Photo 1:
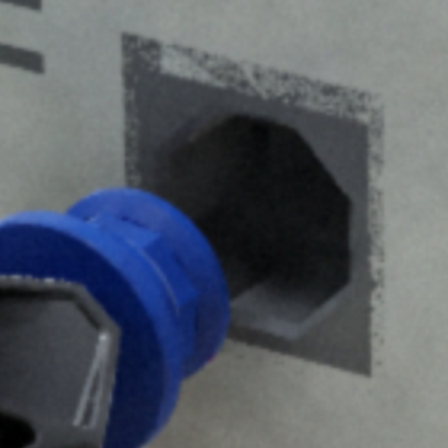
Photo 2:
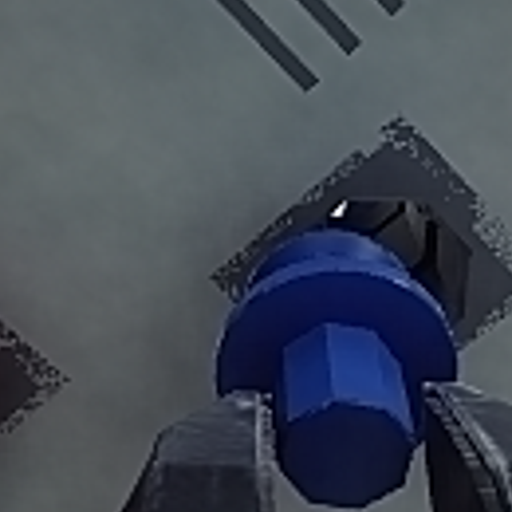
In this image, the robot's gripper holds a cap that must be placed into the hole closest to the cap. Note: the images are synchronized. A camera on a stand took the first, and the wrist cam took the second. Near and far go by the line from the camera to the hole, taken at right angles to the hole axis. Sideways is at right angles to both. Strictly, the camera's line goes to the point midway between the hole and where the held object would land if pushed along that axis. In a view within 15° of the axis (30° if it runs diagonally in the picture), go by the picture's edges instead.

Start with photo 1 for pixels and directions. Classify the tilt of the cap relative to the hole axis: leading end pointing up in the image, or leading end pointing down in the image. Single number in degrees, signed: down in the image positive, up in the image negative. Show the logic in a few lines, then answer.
Leading end at (155, 274)
10 mm back along its center line: (91, 319)
If it were straight, that would be at (89, 316)
The difference has a component of 3.7 px down in the image
At about 11.66 px/mm, that's 3.7 / 11.66 = 0.3 mm
Its back end leans asin(0.3 / 10) = 2° that way, so its leading end points up in the image
Answer: -2
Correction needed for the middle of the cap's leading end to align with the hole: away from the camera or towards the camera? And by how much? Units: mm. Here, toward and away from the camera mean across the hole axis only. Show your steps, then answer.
Photo 1: leading end at (155, 274), hole at (254, 219)
Photo 2: leading end at (327, 298), hole at (376, 279)
Let g be the gap along the axis, d the offset away from photo 1's camera, and s the offset downward in photo 1
s ≈ -0.6 mm
In photo 1 it looks 9.8 mm out along the axis: 0.66 g + 0.75 d = 9.8
In photo 2 it looks -5.6 mm across the axis (right is positive): -0.91 d - 0.4 s = -5.6
Solving: g = 7.6 mm, d = 6.4 mm
Answer: 6.4 mm towards
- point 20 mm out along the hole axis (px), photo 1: (123, 302)
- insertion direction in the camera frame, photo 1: [0.60, -0.36, 0.72]
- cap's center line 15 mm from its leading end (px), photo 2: (336, 373)
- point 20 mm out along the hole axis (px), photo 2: (400, 368)
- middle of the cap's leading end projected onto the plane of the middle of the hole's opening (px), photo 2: (322, 268)
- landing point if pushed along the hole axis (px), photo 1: (204, 243)
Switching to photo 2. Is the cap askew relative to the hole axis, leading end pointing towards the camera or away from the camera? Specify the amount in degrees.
1° towards
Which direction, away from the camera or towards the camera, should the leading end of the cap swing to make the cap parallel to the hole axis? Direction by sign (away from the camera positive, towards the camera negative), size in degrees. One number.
1
